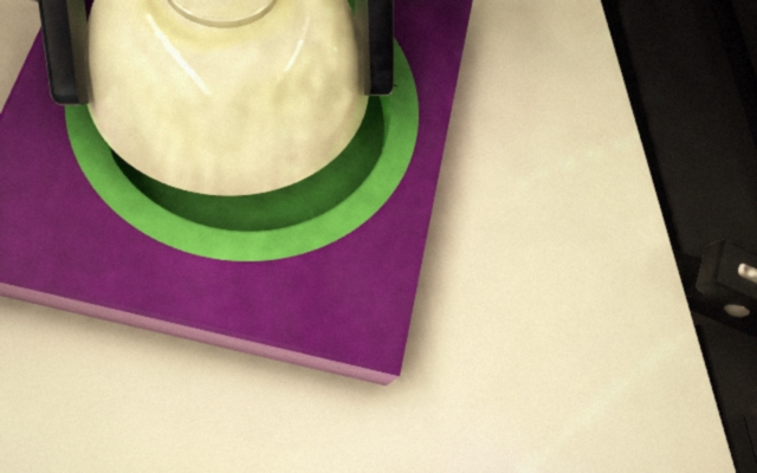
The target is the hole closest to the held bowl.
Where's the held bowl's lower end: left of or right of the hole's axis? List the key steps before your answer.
Bottom at x=231, y=75, hole at x=249, y=97
Gap along the axis ≈ 5.6 mm
Pushed straight in, it lands at x=232, y=86
Its miss has a component of 16.2 px left
Scale that way ≈ 3.36 px/mm
Offset = 16.2 / 3.36 = 4.8 mm
So: Left
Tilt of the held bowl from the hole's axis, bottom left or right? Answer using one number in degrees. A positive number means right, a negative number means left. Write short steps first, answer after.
Bottom at x=231, y=75
30 mm back along its center line: x=224, y=2
If it were straight, that would be at x=225, y=12
The difference has a component of 0.8 px left
At about 4.01 px/mm, that's 0.8 / 4.01 = 0.2 mm
Its upper end leans asin(0.2 / 30) = 0° that way
So: 0
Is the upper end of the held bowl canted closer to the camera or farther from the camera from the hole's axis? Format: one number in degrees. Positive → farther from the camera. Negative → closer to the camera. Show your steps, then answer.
If it were straight, the held bowl would be seen about 32° from end-on
It's seen about 38° from end-on
Its upper end leans 38 - 32 = 6° farther from the camera, so its bottom points closer to the camera
So: +6
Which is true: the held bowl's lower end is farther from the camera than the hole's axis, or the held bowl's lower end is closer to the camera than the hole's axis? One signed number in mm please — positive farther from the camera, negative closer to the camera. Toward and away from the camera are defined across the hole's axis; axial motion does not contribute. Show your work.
Bottom at x=231, y=75, hole at x=249, y=97
Gap along the axis ≈ 5.6 mm
Pushed straight in, it lands at x=232, y=86
Its miss has a component of 11.9 px farther from the camera
Scale that way ≈ 2.91 px/mm
Offset = 11.9 / 2.91 = 4.1 mm
So: +4.1
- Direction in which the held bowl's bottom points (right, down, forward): [-0.13, 0.42, 0.90]
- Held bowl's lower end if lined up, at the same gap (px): x=248, y=87
